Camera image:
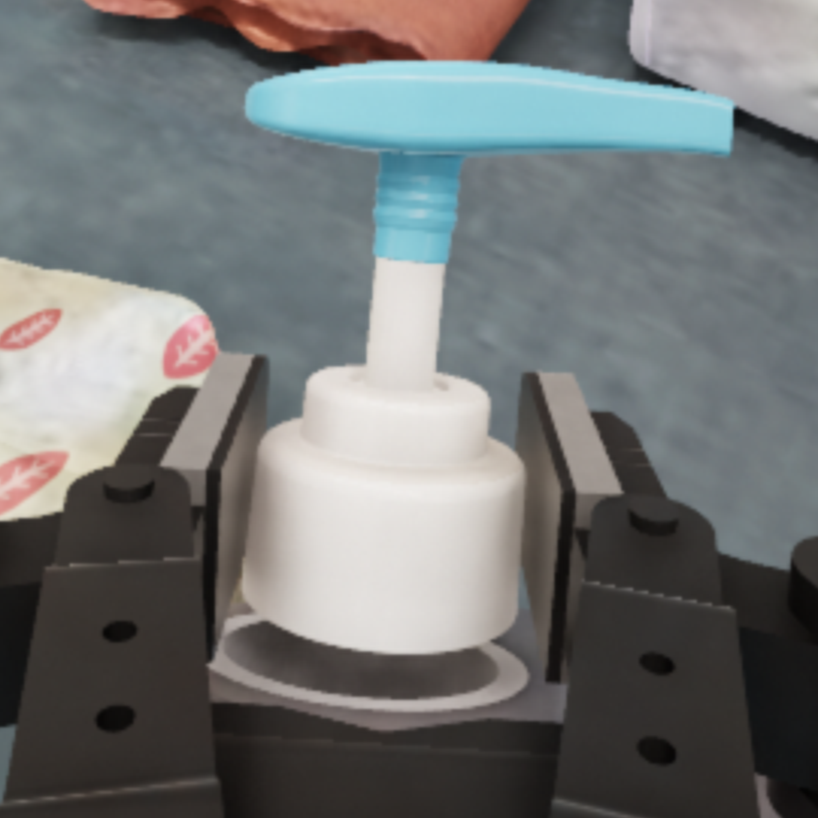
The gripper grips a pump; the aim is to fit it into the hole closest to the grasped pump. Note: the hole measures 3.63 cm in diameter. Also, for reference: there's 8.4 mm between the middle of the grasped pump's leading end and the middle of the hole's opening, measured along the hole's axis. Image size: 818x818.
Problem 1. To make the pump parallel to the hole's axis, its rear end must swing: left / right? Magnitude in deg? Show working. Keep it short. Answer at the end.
Leading end at (379, 592)
50 mm back along its center line: (415, 206)
If it were straight, that would be at (415, 209)
The difference has a component of 0.2 px left
At about 7.33 px/mm, that's 0.2 / 7.33 = 0.0 mm
Its rear end leans asin(0.0 / 50) = 0° that way
So: 0°
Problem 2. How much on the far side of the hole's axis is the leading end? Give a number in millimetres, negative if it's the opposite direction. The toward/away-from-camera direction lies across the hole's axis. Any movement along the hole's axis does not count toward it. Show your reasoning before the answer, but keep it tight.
Leading end at (379, 592), hole at (360, 653)
Gap along the axis ≈ 8.4 mm
Pushed straight in, it lands at (372, 663)
Its miss has a component of 9.1 px to the near side
Scale that way ≈ 2.18 px/mm
Offset = 9.1 / 2.18 = 4.2 mm
So: -4.2
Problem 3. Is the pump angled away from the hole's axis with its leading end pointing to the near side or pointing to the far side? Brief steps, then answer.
If it were straight, the pump would be seen about 78° from end-on
It's seen about 70° from end-on
Its rear end leans 78 - 70 = 8° to the near side, so its leading end points to the far side
So: far side
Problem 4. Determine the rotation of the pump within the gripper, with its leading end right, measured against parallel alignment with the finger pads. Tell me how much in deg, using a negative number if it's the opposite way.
-2
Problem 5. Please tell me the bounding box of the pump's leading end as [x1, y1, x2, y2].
[242, 544, 515, 654]
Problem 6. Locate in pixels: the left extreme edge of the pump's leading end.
(242, 578)
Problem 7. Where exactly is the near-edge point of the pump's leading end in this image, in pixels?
(374, 652)
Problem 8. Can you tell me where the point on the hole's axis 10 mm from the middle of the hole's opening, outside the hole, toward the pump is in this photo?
(368, 572)
